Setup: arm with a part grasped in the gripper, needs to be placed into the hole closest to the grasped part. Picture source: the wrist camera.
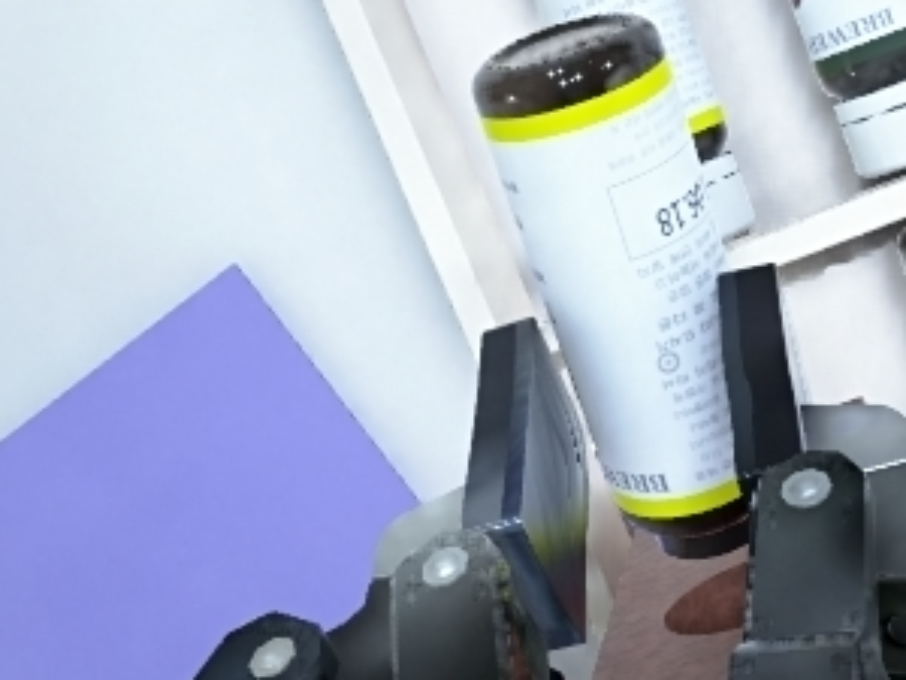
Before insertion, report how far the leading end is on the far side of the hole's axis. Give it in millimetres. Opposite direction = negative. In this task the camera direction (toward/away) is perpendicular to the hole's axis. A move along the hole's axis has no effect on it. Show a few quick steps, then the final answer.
Leading end at (714, 525), hole at (755, 588)
Gap along the axis ≈ 8.7 mm
Pushed straight in, it lands at (735, 582)
Its miss has a component of 13.2 px further from the camera
Scale that way ≈ 2.25 px/mm
Offset = 13.2 / 2.25 = 5.9 mm
So: 5.9
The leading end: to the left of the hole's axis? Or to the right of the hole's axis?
left
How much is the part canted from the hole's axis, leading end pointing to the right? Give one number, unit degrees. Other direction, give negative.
-3
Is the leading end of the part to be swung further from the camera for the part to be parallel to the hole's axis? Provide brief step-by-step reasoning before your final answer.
If it were straight, the part would be seen about 75° from end-on
It's seen about 59° from end-on
Its back end leans 75 - 59 = 16° nearer to the camera, so its leading end points further from the camera
So: no
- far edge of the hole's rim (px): (744, 562)
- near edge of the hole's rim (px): (767, 618)
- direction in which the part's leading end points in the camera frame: [0.28, 0.84, 0.46]
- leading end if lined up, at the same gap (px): (733, 530)
